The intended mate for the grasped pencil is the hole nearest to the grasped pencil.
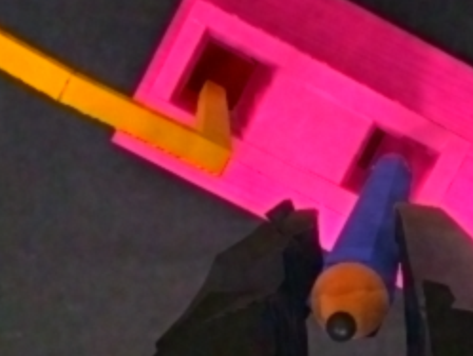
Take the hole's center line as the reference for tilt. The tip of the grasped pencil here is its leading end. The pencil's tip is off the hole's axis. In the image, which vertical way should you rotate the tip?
Up
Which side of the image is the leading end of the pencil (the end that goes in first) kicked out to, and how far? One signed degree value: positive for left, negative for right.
-10°
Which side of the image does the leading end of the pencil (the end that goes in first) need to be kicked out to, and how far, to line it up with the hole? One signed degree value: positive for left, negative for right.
10°
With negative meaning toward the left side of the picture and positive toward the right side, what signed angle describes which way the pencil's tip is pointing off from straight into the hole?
+10°
